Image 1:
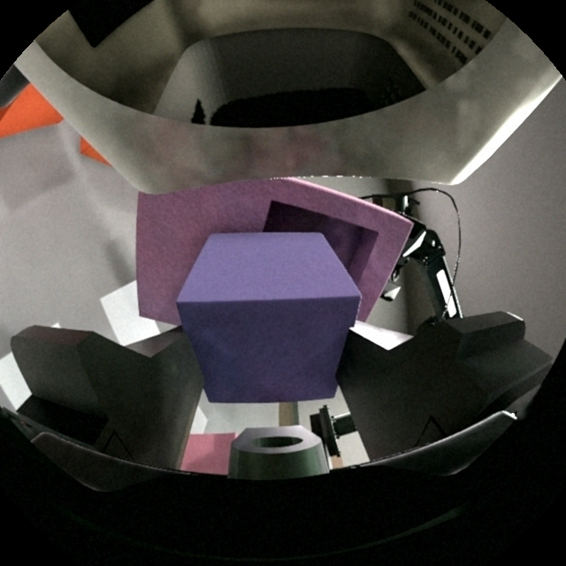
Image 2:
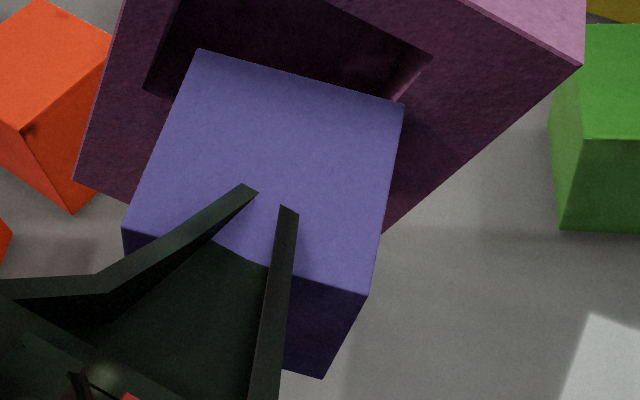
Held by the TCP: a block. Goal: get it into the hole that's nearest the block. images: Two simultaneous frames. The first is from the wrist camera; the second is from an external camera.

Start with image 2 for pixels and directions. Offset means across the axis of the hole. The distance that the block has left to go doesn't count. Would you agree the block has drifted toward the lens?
No

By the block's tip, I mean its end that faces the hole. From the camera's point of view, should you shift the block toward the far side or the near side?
The near side

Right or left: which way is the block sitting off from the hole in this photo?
right

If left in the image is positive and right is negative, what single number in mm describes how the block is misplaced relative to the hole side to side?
-9 mm

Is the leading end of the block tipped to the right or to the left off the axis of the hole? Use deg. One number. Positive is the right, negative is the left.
0

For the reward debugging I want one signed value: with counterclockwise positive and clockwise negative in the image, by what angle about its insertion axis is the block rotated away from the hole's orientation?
14°

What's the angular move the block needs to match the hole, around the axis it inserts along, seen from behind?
14 degrees clockwise
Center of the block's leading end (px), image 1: x=267, y=282
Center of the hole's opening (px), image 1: x=312, y=269
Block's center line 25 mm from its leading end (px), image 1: x=268, y=308
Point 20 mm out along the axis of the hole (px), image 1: x=319, y=287
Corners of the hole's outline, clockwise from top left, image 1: x=271, y=199, x=381, y=232, x=340, y=321, x=245, y=304
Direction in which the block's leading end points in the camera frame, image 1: [-0.07, -0.50, 0.86]
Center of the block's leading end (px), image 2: x=287, y=139
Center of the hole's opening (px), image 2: x=275, y=74
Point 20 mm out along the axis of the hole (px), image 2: x=256, y=128
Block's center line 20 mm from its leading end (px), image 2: x=271, y=191
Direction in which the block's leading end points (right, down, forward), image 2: [0.22, -0.80, 0.56]
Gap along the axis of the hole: 1 mm
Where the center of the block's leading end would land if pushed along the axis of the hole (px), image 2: x=288, y=136
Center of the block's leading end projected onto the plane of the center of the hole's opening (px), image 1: x=267, y=281

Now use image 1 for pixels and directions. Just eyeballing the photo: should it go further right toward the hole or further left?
It should go further right.

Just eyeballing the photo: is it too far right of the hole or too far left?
It's too far left.
